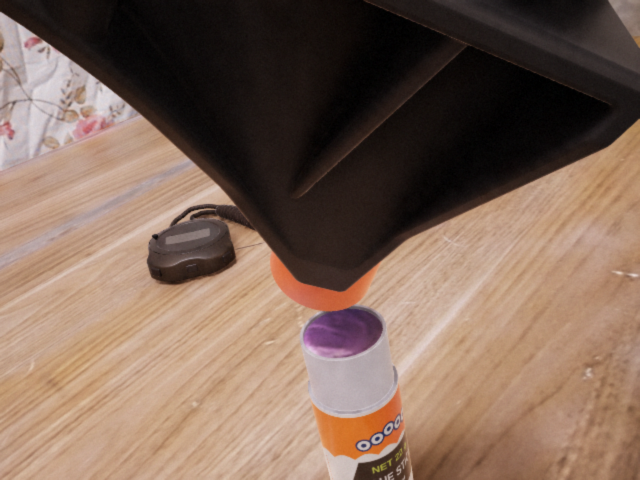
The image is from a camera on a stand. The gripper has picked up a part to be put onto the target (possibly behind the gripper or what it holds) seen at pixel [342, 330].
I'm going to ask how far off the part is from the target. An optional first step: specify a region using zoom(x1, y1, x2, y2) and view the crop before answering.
zoom(170, 180, 420, 430)
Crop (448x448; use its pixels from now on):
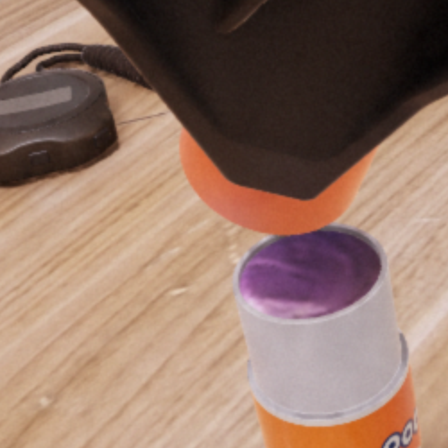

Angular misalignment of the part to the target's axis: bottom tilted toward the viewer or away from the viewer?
away

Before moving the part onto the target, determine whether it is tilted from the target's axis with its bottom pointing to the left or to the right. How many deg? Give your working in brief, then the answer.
Bottom at (271, 155)
10 mm back along its center line: (286, 113)
If it were straight, that would be at (259, 96)
The difference has a component of 23.7 px to the right
At about 7.18 px/mm, that's 23.7 / 7.18 = 3.3 mm
Its top leans asin(3.3 / 10) = 19° that way, so its bottom points to the left
=> 19 degrees left

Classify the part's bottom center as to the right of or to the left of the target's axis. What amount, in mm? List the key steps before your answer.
Bottom at (271, 155), target at (309, 268)
Gap along the axis ≈ 21.5 mm
Pushed straight on, it lands at (295, 271)
Its miss has a component of 13.9 px to the left
Scale that way ≈ 6.43 px/mm
Offset = 13.9 / 6.43 = 2.2 mm
=> 2.2 mm left

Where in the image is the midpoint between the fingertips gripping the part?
(264, 102)

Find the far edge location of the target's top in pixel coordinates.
(299, 223)

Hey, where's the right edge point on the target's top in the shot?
(387, 252)

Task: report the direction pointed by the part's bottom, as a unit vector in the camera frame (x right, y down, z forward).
[-0.21, 0.62, 0.76]
